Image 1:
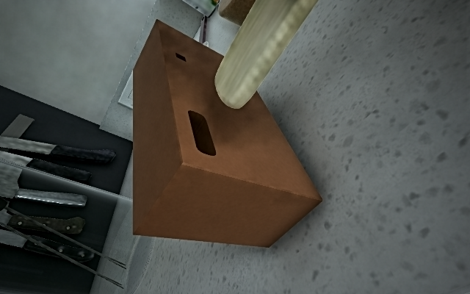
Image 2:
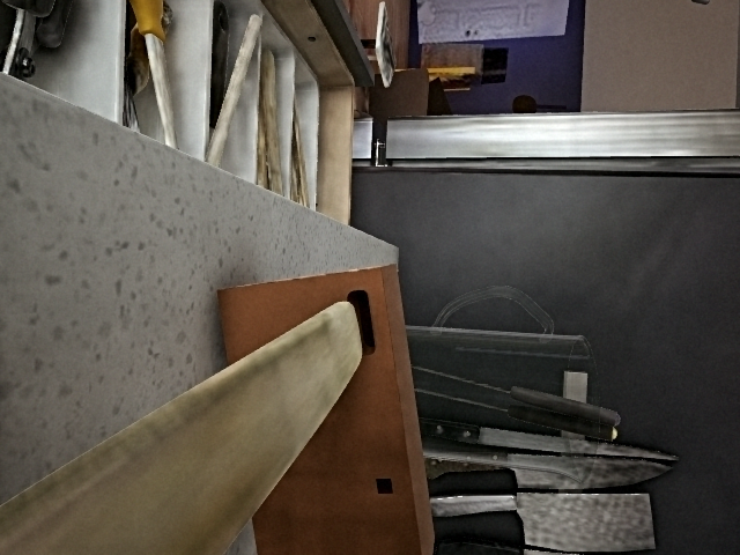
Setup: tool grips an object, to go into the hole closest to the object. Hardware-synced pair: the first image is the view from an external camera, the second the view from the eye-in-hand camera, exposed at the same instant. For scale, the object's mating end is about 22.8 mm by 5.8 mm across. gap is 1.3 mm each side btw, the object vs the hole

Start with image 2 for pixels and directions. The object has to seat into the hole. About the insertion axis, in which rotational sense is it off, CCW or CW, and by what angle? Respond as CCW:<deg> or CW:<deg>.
CCW:2.0
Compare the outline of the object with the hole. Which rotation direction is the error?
Counterclockwise
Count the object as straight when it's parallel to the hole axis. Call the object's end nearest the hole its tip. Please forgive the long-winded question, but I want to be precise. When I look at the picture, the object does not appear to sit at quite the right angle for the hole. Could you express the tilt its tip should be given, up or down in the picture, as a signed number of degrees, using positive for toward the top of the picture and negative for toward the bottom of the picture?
-2.9°
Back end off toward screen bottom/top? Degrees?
Toward screen bottom, 2.9°
